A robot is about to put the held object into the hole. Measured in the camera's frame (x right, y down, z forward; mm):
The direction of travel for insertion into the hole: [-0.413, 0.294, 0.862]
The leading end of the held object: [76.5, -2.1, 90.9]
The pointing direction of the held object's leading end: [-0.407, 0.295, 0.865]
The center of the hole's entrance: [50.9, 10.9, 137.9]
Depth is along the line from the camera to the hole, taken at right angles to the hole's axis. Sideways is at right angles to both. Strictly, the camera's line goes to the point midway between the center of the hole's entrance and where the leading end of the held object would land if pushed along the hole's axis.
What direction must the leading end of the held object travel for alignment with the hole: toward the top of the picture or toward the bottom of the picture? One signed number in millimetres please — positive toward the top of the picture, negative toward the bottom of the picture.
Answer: 4
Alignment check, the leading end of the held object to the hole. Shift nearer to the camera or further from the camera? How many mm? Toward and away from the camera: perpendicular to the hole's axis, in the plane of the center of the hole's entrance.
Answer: Nearer, 2 mm
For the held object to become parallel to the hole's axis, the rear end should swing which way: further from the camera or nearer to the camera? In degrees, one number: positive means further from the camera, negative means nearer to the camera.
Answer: 0
